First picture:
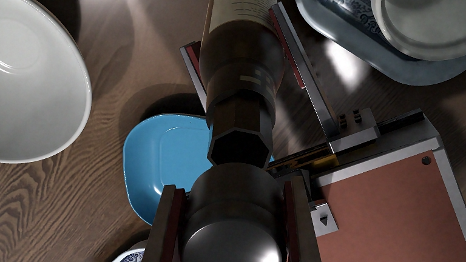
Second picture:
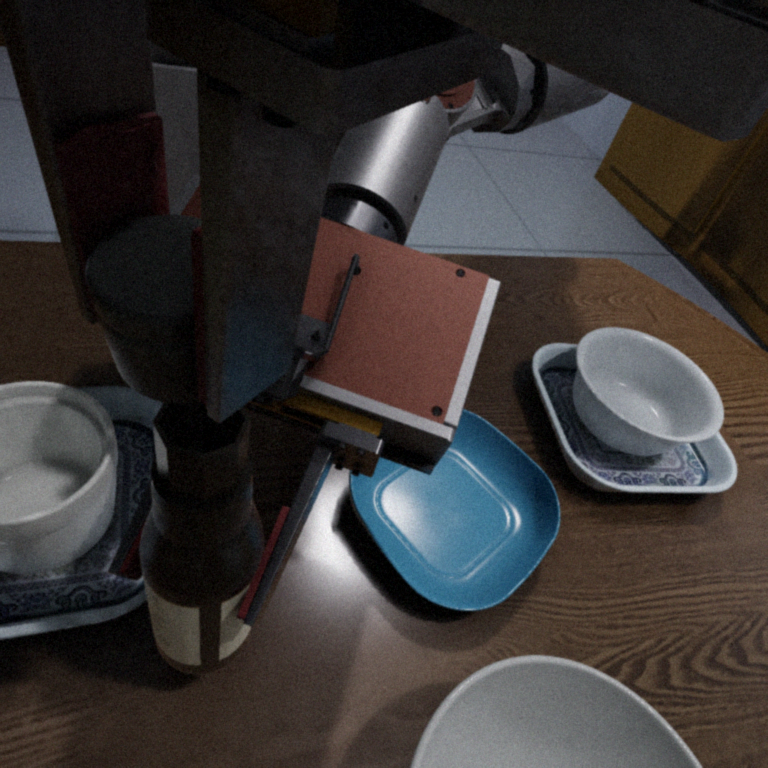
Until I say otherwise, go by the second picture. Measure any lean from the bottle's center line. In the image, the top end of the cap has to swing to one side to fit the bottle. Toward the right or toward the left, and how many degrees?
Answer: Toward the right, 6°
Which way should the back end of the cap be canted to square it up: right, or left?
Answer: It should be canted right.
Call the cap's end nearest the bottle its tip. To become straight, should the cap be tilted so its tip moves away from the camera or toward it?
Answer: It should be tilted so its tip moves toward the camera.
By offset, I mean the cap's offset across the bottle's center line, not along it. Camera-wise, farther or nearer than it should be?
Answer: Nearer
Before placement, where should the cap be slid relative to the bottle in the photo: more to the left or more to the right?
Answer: It should be slid more to the right.
